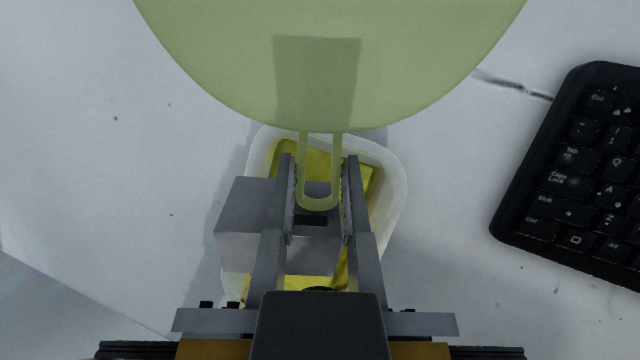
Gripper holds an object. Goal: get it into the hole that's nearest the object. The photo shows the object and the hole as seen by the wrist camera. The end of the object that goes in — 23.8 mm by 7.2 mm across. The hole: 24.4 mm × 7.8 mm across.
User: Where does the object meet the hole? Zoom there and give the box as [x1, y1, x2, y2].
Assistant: [170, 50, 390, 270]
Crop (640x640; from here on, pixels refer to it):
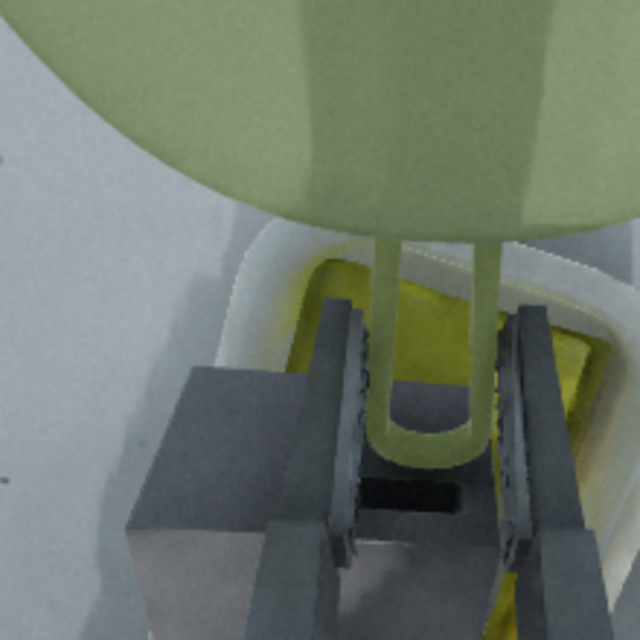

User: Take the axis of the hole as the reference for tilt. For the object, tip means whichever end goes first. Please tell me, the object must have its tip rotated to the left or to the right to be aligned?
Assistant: To the left.

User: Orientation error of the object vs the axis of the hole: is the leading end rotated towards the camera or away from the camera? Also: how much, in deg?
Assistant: away, 6°

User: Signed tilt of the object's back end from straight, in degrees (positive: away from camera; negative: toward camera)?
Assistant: -6°

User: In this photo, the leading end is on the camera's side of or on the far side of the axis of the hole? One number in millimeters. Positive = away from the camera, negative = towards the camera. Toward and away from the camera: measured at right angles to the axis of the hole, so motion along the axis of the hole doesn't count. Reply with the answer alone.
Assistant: 9

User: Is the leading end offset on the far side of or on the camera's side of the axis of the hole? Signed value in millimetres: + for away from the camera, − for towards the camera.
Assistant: 9
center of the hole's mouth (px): [398, 494]
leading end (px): [427, 458]
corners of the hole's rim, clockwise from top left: [335, 474], [461, 483], [463, 514], [331, 506]
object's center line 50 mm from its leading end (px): [436, 243]
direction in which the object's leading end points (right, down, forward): [-0.04, 0.71, 0.70]
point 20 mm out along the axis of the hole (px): [406, 416]
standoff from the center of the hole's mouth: 2 mm
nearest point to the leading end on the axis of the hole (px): [399, 487]
